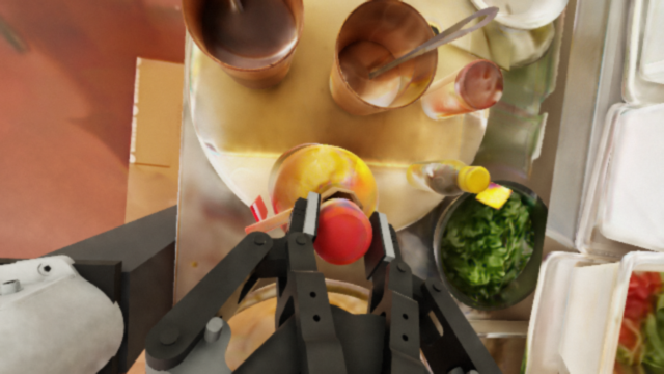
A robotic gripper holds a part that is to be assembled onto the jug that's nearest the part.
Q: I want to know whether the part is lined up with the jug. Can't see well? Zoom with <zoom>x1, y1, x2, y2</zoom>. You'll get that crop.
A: <zoom>270, 150, 400, 280</zoom>
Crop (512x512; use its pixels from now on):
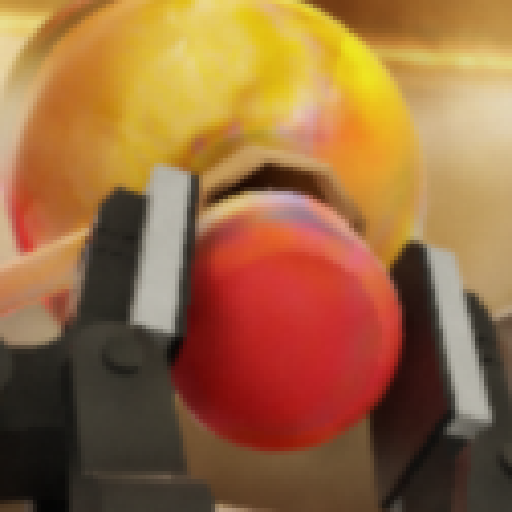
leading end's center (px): [265, 295]
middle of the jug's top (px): [281, 242]
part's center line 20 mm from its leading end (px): [285, 340]
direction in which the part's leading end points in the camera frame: [-0.13, -0.20, 0.97]
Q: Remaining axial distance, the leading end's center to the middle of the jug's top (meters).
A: Unclear from nearly end-on: roughly 0.0000 to 0.0190 m. A side view would help.
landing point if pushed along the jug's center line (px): [259, 289]
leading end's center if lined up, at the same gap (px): [287, 247]
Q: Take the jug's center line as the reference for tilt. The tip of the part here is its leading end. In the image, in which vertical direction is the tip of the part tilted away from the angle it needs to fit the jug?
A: Up
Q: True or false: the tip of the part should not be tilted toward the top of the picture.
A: True
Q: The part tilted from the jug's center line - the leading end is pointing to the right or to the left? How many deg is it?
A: right, 2 degrees
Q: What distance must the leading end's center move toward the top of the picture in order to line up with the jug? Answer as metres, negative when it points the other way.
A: 0.0078
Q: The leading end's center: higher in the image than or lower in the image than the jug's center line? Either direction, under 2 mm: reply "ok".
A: lower
